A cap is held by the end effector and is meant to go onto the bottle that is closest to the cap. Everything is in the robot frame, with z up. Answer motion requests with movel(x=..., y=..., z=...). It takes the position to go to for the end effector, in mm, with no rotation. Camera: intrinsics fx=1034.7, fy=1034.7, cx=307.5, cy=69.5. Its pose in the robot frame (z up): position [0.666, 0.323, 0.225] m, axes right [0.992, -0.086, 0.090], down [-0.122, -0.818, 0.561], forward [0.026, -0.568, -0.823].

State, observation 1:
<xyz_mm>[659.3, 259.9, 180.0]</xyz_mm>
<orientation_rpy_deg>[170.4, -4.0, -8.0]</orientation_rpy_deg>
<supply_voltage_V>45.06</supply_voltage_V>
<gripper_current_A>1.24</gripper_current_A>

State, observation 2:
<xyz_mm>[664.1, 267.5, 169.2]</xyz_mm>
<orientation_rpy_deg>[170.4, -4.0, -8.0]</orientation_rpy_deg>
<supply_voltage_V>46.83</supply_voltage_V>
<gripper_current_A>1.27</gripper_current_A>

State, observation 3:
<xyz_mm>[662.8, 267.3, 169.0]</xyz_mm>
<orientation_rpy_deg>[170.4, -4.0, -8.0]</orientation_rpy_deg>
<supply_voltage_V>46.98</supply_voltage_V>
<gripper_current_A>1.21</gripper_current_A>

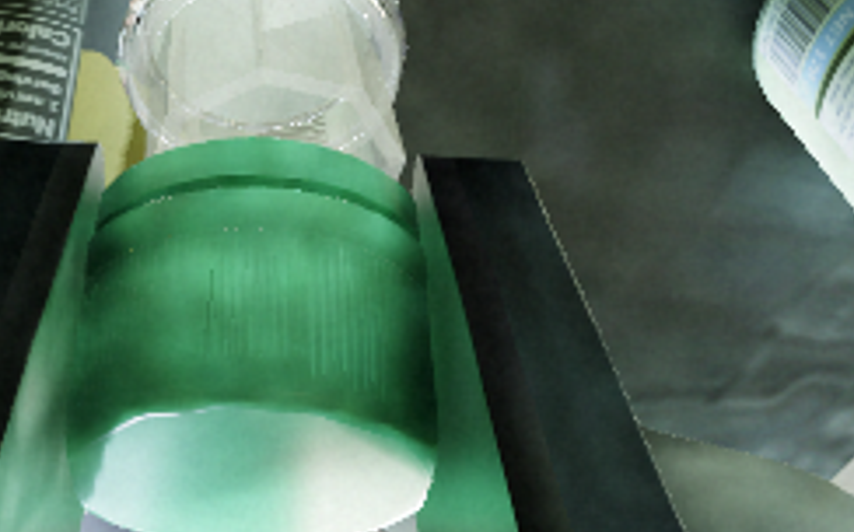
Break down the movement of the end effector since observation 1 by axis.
[3.5, 7.4, -11.0]
